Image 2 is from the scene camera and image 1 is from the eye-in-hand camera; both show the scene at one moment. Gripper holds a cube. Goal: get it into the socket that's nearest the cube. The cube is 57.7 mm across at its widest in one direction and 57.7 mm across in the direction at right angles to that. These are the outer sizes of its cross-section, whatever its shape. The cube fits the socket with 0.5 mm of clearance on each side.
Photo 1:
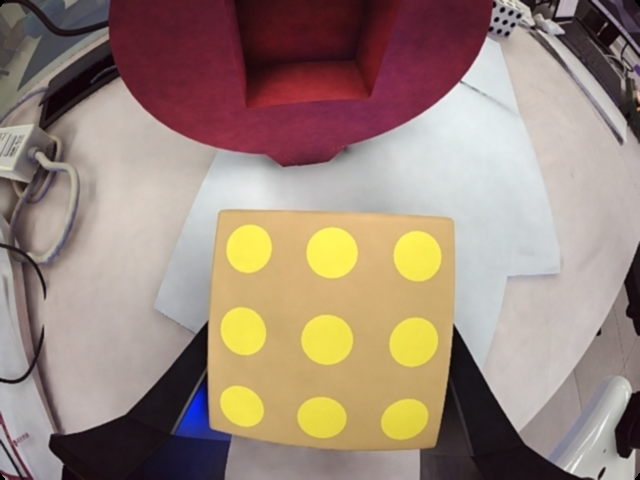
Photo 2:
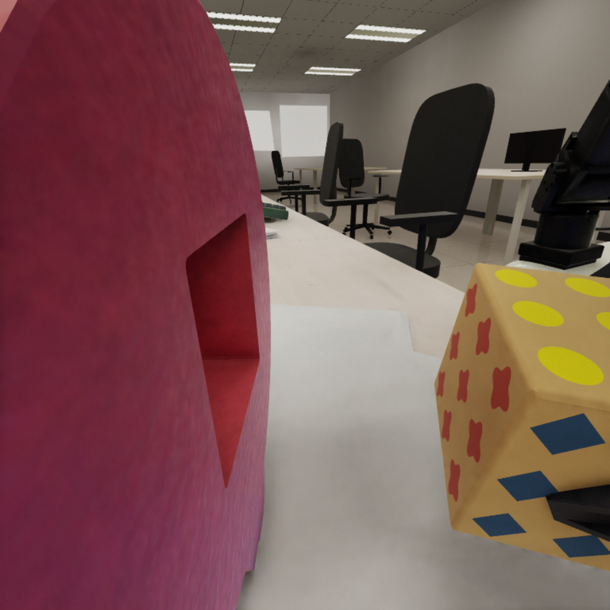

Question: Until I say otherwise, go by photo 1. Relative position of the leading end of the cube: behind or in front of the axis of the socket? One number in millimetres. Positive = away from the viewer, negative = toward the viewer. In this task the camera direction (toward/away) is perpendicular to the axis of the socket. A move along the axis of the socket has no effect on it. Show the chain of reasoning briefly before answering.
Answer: Photo 1: leading end at (337, 234), socket at (313, 51)
Photo 2: leading end at (462, 385), socket at (237, 329)
Let g be the gap along the axis, d the offset away from photo 1's camera, and s the offset to the right in photo 1
s ≈ -5.8 mm
In photo 1 it looks 55.4 mm out along the axis: 0.6 g + 0.8 d + 0.03 s = 55.4
In photo 2 it looks 67.4 mm out along the axis: 0.97 g + 0.15 d + 0.17 s = 67.4
Solving: g = 67.6 mm, d = 18.8 mm
=> 18.8
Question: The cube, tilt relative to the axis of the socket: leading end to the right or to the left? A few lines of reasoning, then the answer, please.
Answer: Leading end at (337, 234)
50 mm back along its center line: (328, 385)
If it were straight, that would be at (364, 385)
The difference has a component of 35.8 px to the left
At about 3.1 px/mm, that's 35.8 / 3.1 = 11.5 mm
Its tail end leans asin(11.5 / 50) = 13° that way, so its leading end points to the right
=> right
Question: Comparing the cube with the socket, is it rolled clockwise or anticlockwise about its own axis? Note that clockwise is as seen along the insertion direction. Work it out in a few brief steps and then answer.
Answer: Across its leading end, its midline runs from (253, 231) to (423, 238)
Matched to the socket, that would run from (249, 228) to (418, 240)
So it's rolled about 9° anticlockwise
=> anticlockwise
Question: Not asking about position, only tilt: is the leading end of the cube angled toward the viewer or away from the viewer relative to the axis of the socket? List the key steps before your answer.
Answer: If it were straight, the cube would be seen about 76° from end-on
It's seen about 79° from end-on
Its tail end leans 79 - 76 = 3° away from the viewer, so its leading end points toward the viewer
=> toward
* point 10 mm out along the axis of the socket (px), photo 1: (317, 66)
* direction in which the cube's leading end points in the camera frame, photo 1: [0.06, -0.98, 0.17]
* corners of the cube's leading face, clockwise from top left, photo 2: (474, 260), (531, 390), (449, 531), (432, 383)
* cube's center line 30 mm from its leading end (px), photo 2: (573, 406)
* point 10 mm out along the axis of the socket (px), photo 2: (271, 329)
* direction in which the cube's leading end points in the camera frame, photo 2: [-0.97, -0.15, 0.19]
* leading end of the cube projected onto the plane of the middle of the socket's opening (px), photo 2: (243, 388)
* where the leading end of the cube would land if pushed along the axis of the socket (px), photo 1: (307, 86)
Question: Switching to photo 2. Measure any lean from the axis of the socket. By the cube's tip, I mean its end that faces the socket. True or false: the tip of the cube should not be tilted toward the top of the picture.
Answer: True
